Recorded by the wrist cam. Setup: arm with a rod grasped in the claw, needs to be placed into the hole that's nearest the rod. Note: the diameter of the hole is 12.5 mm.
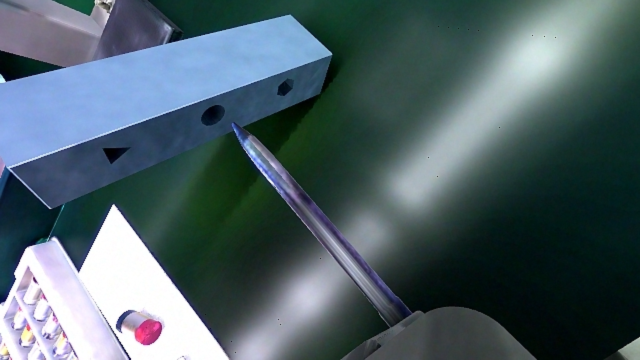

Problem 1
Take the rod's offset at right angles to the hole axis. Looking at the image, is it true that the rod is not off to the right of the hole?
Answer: No
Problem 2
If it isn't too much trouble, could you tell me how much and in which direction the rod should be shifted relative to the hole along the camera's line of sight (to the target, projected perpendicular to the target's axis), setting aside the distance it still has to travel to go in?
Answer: 1 mm toward the camera
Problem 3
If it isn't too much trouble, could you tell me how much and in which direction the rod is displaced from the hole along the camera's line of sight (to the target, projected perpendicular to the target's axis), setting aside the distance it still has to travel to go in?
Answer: 1 mm away from the camera
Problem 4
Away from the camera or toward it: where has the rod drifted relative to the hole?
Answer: Away from it
